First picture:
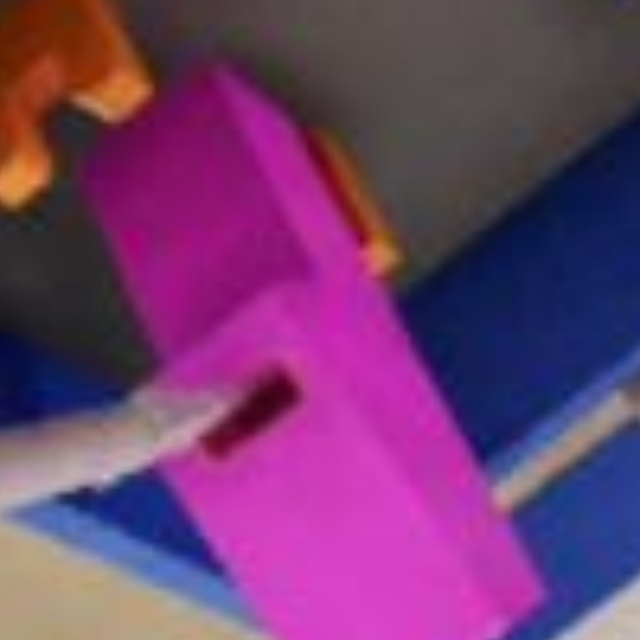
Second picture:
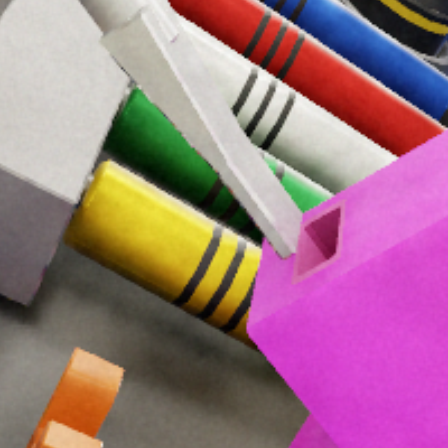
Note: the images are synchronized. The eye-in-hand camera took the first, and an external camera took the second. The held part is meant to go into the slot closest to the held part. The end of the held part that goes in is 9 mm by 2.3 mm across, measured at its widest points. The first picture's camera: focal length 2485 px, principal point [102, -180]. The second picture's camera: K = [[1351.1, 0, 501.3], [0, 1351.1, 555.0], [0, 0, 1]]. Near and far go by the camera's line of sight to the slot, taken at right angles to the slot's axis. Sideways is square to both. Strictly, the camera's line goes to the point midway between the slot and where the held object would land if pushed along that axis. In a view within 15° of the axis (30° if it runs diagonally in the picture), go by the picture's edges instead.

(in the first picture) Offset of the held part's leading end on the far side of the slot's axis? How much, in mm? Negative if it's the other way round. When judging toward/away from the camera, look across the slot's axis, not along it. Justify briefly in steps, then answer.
The first picture: leading end at [210, 415], slot at [245, 409]
The second picture: leading end at [293, 239], slot at [319, 240]
Let g be the gap along the axis, d the offset away from the first picture's camera, and s the offset downward in the first picture
s ≈ -0.4 mm
In the first picture it looks 3.4 mm out along the axis: 0.33 g + 0.94 d = 3.4
In the second picture it looks 1.6 mm out along the axis: 0.94 g - 0.26 d - 0.21 s = 1.6
Solving: g = 2.4 mm, d = 2.8 mm
Answer: 2.8
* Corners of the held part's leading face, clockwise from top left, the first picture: [170, 433], [239, 380], [251, 397], [182, 450]
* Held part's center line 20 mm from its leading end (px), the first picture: [140, 433]
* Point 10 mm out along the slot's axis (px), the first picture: [211, 419]
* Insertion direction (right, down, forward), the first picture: [0.37, 0.13, 0.92]
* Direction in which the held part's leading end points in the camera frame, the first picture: [0.36, 0.14, 0.92]
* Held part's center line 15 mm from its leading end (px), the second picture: [202, 114]
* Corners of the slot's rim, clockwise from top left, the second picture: [303, 226], [341, 205], [336, 255], [296, 277]
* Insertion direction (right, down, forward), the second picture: [0.50, 0.66, 0.57]
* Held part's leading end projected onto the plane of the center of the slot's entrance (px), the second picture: [307, 257]
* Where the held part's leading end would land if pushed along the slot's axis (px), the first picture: [218, 413]
